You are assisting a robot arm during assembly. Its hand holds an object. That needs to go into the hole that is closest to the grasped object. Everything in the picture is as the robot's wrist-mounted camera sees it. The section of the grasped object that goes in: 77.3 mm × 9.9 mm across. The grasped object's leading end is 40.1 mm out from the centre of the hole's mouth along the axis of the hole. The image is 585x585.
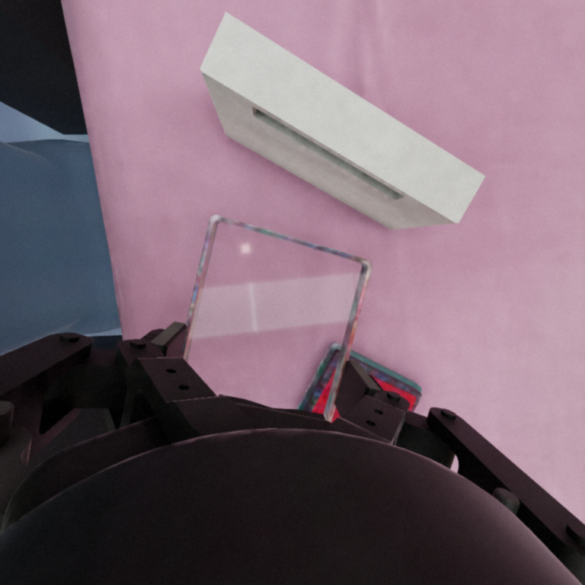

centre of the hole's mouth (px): [329, 156]
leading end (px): [295, 238]
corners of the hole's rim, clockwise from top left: [252, 106], [405, 197], [395, 200], [253, 116]
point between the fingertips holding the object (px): [263, 359]
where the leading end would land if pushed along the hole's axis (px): [336, 157]
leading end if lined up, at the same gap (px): [288, 235]
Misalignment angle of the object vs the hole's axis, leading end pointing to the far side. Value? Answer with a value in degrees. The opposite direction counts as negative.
+1
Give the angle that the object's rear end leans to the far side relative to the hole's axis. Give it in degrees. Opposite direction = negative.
-1
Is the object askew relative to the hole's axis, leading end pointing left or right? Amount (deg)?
12° left
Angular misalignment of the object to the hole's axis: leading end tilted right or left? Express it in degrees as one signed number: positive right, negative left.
-12
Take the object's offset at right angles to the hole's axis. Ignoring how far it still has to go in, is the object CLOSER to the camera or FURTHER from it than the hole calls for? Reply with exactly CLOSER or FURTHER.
CLOSER
